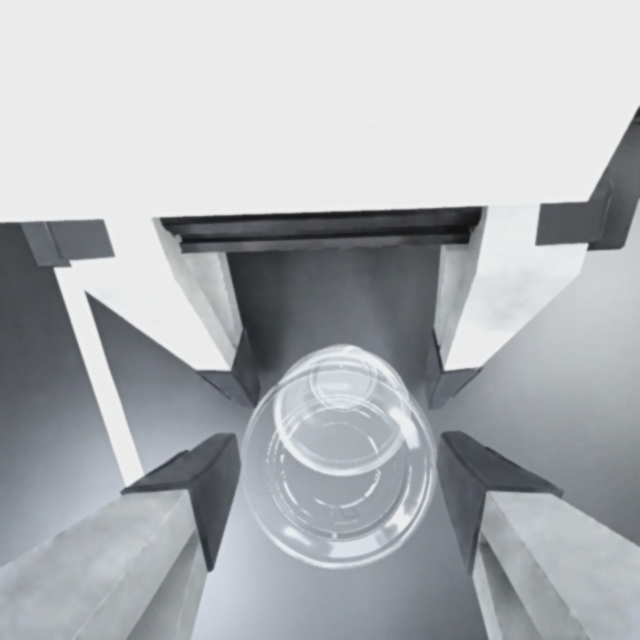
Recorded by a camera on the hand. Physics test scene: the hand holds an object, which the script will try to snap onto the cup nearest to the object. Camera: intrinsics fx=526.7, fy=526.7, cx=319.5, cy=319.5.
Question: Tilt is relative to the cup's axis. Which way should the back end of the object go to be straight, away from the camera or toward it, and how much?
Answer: Away from the camera, 22 degrees.

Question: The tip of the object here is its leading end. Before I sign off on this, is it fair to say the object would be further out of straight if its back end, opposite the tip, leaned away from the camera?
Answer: No

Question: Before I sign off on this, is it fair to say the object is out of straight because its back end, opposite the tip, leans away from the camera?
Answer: No

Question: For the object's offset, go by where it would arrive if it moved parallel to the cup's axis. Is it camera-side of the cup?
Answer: Yes.

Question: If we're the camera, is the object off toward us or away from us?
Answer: toward us
